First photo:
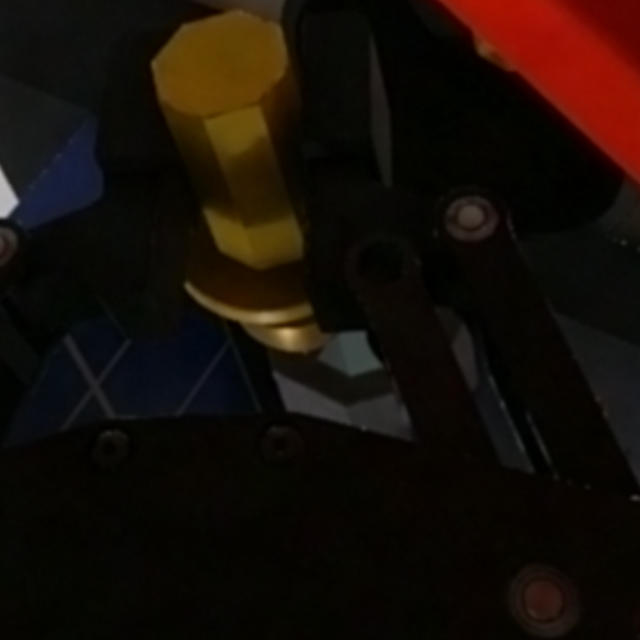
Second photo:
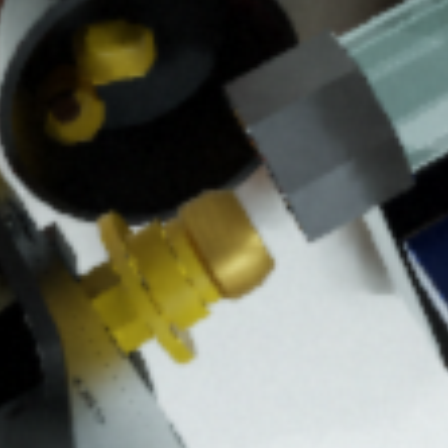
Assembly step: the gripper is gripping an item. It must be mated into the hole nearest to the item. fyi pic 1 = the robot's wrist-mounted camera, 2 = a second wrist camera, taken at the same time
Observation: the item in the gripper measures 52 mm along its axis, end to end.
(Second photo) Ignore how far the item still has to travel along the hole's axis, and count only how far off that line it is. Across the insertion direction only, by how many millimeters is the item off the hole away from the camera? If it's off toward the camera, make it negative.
-1 mm
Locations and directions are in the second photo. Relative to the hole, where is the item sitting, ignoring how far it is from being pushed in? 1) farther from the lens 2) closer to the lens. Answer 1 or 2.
2
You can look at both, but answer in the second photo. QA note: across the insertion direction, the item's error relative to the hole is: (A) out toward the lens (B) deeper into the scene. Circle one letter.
A
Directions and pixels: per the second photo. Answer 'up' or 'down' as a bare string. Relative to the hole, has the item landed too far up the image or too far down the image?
down
